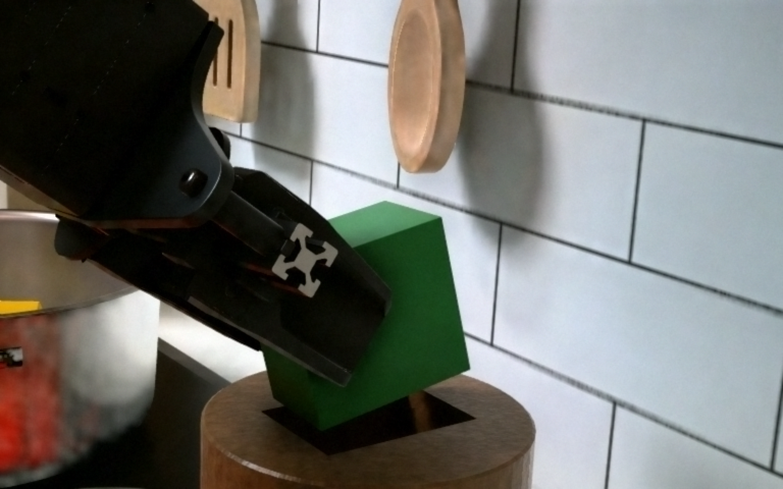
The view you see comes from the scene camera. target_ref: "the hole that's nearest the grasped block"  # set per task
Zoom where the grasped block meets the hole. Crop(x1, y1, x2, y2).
crop(290, 59, 720, 489)
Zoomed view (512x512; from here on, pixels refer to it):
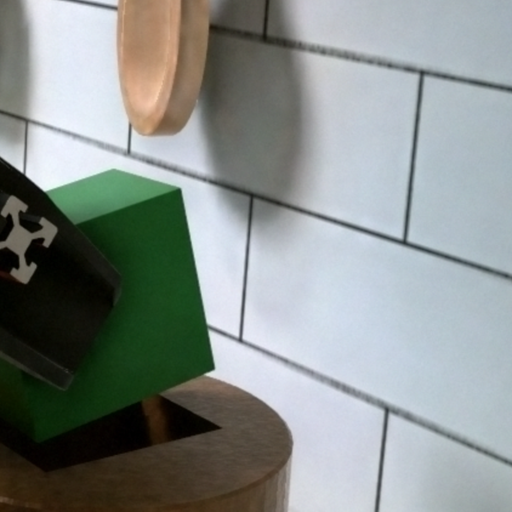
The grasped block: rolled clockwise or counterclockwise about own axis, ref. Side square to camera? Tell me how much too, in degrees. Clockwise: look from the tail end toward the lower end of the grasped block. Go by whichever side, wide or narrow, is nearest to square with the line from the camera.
23° counterclockwise
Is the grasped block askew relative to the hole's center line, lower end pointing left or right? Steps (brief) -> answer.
Lower end at x=97, y=387
10 mm back along its center line: x=86, y=339
If it were straight, that would be at x=99, y=337
The difference has a component of 12.3 px left
At about 5.27 px/mm, that's 12.3 / 5.27 = 2.3 mm
Its tail end leans asin(2.3 / 10) = 13° that way, so its lower end points right
Answer: right
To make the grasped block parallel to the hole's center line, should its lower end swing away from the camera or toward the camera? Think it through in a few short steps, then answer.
If it were straight, the grasped block would be seen about 69° from end-on
It's seen about 67° from end-on
Its tail end leans 69 - 67 = 2° toward the camera, so its lower end points away from the camera
Answer: toward
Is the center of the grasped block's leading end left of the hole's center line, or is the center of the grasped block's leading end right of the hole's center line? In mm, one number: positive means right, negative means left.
+0.1
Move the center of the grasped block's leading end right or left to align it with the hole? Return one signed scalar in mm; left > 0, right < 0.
+0.1
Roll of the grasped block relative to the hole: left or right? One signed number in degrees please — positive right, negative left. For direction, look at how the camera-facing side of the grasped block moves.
-7
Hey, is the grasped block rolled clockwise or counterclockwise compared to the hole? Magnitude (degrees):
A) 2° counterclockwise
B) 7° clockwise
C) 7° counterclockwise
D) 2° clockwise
B
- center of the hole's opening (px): x=94, y=423
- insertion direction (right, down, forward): [-0.04, 0.97, 0.25]
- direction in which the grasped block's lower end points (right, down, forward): [0.19, 0.94, 0.29]
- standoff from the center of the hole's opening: 7.4 mm
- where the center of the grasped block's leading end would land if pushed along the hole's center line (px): x=95, y=423
